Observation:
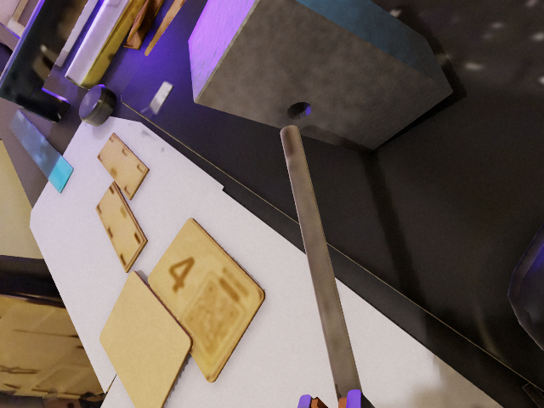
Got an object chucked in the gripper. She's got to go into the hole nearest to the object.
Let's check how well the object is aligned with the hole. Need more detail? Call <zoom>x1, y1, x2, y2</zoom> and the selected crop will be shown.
<zoom>240, 70, 390, 220</zoom>
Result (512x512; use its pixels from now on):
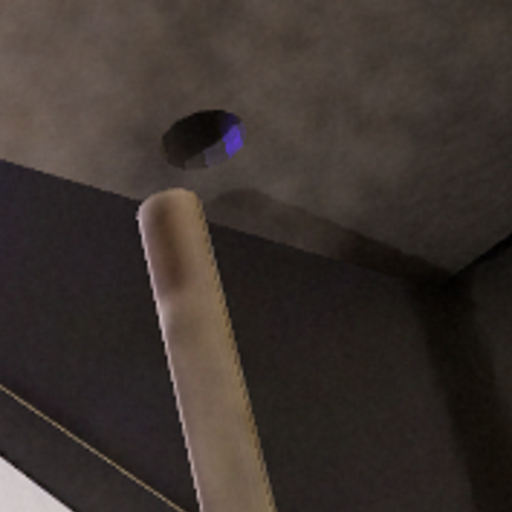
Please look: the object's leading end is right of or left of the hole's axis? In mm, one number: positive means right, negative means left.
-6.0
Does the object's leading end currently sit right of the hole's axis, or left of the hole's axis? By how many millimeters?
left, 6.0 mm
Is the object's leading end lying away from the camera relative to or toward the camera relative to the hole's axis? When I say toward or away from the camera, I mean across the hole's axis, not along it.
away
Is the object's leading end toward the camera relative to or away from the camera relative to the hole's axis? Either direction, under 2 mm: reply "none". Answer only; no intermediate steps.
away
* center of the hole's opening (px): (203, 140)
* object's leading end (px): (169, 209)
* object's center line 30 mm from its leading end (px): (218, 425)
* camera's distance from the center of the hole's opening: 14.8 cm
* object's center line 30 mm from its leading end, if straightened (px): (218, 422)
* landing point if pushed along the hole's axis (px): (161, 177)
